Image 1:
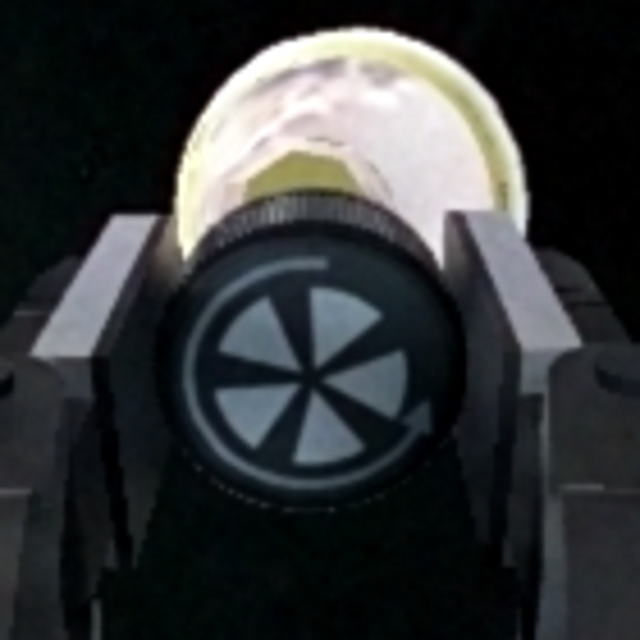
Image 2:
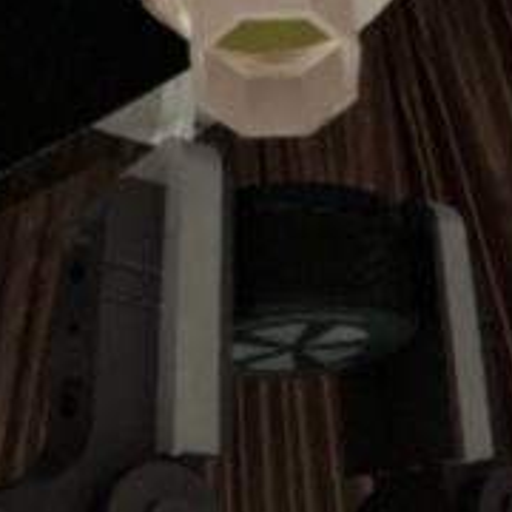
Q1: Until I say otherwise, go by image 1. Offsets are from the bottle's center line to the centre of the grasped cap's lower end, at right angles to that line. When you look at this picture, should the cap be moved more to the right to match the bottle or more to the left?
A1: left
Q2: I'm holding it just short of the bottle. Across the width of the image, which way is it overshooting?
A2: To the right.
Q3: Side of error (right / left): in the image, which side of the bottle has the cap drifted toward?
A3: Right
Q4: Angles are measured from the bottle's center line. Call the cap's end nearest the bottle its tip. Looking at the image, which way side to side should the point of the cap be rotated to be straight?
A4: Right
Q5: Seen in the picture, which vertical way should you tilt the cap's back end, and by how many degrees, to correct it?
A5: Up, 9°
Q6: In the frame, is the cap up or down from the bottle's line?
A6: It's down from the line in the frame.
